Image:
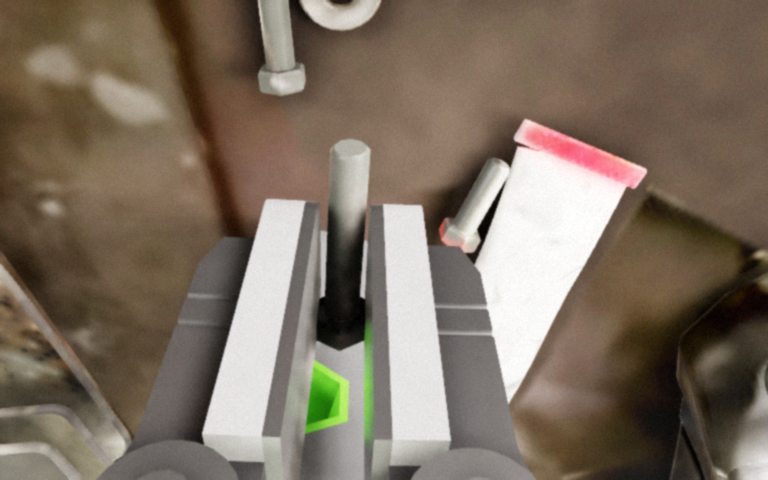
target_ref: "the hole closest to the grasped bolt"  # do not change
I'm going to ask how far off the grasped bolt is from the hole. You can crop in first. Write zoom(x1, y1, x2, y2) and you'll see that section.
zoom(170, 50, 580, 460)
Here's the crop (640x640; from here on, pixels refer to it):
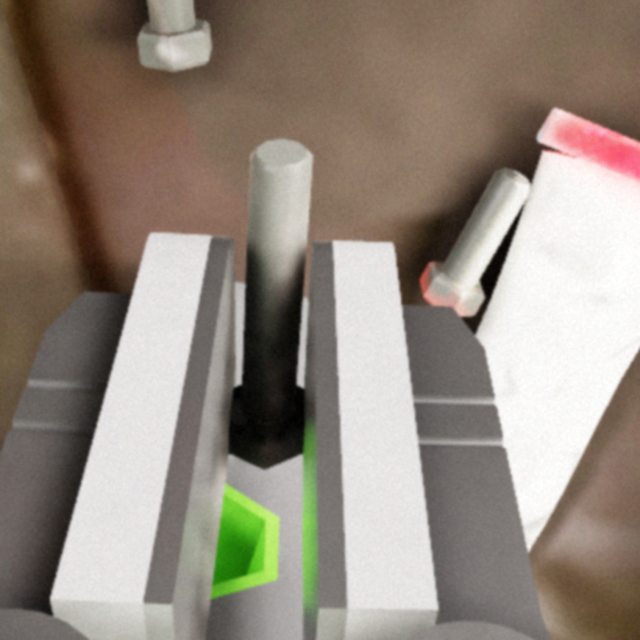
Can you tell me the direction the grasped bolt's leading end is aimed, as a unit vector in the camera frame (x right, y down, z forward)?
[-0.07, 0.84, 0.55]
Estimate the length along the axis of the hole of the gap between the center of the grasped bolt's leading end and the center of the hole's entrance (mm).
14.5 mm
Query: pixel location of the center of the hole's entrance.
(210, 535)
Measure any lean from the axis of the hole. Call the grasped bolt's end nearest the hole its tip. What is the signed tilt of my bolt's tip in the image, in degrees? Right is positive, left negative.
13°
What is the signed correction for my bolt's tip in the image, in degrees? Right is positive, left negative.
-13°
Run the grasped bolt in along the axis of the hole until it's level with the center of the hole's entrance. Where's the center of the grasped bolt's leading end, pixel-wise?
(231, 539)
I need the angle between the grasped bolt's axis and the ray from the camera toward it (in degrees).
48 deg
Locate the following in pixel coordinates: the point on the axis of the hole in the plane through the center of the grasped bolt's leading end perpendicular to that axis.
(243, 434)
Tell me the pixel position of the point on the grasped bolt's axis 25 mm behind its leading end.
(274, 206)
